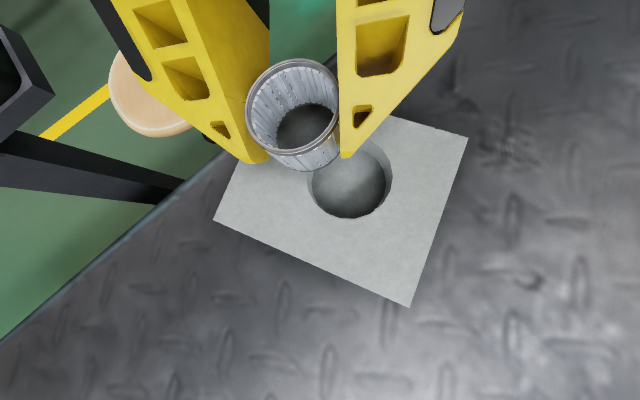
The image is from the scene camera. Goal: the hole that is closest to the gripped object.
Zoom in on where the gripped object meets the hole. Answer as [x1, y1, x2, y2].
[110, 10, 360, 260]
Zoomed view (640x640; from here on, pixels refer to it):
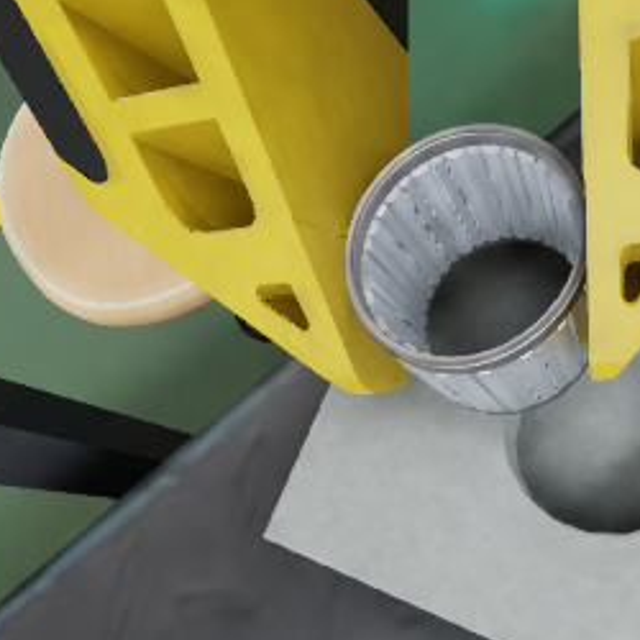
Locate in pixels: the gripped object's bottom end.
(508, 322)
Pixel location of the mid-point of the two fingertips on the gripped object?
(487, 385)
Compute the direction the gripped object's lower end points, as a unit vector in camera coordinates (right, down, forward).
[0.20, 0.12, 0.97]
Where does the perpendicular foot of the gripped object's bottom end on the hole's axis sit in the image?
(610, 417)
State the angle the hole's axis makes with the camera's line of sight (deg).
15°
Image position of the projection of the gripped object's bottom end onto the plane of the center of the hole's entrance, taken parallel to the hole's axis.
(513, 334)
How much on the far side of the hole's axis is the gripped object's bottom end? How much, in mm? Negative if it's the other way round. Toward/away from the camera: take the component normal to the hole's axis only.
20
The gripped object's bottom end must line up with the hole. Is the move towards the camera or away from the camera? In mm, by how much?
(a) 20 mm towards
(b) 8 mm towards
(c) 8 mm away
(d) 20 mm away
a
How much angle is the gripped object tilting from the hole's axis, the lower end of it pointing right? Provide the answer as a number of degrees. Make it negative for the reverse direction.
4
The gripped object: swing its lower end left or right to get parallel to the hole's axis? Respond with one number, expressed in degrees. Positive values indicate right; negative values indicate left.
-4
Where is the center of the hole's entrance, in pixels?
(609, 424)
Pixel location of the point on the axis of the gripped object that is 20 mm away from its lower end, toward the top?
(468, 253)
